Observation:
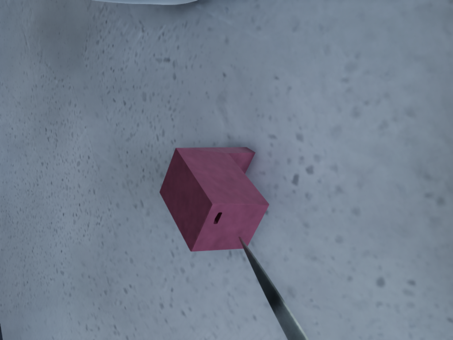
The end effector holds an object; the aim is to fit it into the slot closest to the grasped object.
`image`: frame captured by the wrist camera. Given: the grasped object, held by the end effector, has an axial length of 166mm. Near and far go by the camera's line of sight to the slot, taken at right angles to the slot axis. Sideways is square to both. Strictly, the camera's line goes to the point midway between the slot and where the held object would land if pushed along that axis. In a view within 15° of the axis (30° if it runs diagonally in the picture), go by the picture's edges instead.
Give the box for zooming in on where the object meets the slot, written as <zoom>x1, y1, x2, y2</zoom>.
<zoom>190, 180, 300, 290</zoom>
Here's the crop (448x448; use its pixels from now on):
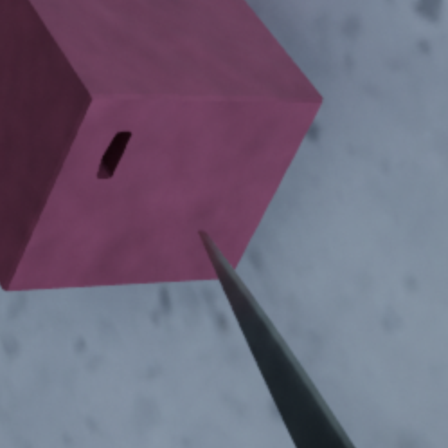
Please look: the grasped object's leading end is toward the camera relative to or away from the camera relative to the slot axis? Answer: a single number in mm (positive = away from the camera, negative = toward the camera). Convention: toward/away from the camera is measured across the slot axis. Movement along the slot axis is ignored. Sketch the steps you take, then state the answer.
Leading end at (201, 230), slot at (112, 155)
Gap along the axis ≈ 7.1 mm
Pushed straight in, it lands at (165, 176)
Its miss has a component of 46.7 px away from the camera
Scale that way ≈ 7.13 px/mm
Offset = 46.7 / 7.13 = 6.5 mm
Answer: 6.5
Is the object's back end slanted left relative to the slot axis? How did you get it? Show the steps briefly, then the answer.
Leading end at (201, 230)
20 mm back along its center line: (300, 409)
If it were straight, that would be at (317, 405)
The difference has a component of 16.9 px left
At about 12.84 px/mm, that's 16.9 / 12.84 = 1.3 mm
Its back end leans asin(1.3 / 20) = 4° that way, so its leading end points right
Answer: Yes
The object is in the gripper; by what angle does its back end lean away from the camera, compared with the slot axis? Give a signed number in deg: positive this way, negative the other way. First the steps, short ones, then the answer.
If it were straight, the object would be seen about 54° from end-on
It's seen about 52° from end-on
Its back end leans 54 - 52 = 2° toward the camera, so its leading end points away from the camera
Answer: -2
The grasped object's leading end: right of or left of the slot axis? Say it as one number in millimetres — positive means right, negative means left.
2.9
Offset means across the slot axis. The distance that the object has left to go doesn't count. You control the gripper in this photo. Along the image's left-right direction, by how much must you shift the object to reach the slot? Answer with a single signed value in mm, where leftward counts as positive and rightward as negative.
+2.9 mm
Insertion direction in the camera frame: [-0.43, -0.57, 0.70]
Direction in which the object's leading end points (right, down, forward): [-0.36, -0.58, 0.73]
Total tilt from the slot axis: 5°
